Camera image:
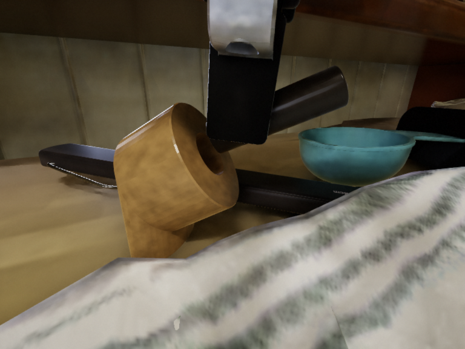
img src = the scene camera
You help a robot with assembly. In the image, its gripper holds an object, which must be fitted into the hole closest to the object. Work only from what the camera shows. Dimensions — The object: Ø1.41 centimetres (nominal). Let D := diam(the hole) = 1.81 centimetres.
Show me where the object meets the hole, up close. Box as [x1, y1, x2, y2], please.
[150, 60, 330, 240]
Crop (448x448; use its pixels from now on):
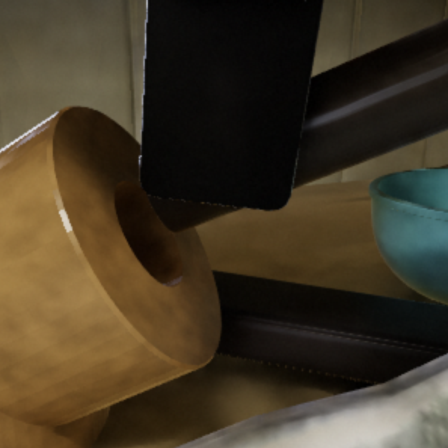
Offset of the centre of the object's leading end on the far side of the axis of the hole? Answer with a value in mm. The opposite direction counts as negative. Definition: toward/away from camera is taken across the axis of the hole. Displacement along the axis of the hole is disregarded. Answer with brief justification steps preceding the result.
Leading end at [155, 194], hole at [150, 233]
Gap along the axis ≈ 1.9 mm
Pushed straight in, it lands at [146, 199]
Its miss has a component of 12.9 px away from the camera
Scale that way ≈ 2.31 px/mm
Offset = 12.9 / 2.31 = 5.6 mm
Answer: +5.6
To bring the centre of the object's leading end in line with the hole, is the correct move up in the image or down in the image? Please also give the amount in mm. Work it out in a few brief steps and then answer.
Leading end at [155, 194], hole at [150, 233]
Gap along the axis ≈ 1.9 mm
Pushed straight in, it lands at [146, 199]
Its miss has a component of 31.8 px up in the image
Scale that way ≈ 6.38 px/mm
Offset = 31.8 / 6.38 = 5.0 mm
Answer: Down, 5.0 mm
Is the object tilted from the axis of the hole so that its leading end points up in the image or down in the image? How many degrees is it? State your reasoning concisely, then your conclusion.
Leading end at [155, 194]
30 mm back along its center line: [336, 120]
If it were straight, that would be at [327, 98]
The difference has a component of 23.3 px down in the image
At about 7.0 px/mm, that's 23.3 / 7.0 = 3.3 mm
Its rear end leans asin(3.3 / 30) = 6° that way, so its leading end points up in the image
Answer: Up, 6 deg
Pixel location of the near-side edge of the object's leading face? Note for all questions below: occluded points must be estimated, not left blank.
[143, 200]
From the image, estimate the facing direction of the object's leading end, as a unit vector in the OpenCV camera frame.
[-0.91, 0.32, 0.28]
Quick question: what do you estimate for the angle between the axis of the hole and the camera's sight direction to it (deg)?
68 deg
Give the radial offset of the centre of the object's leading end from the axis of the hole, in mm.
7.5 mm
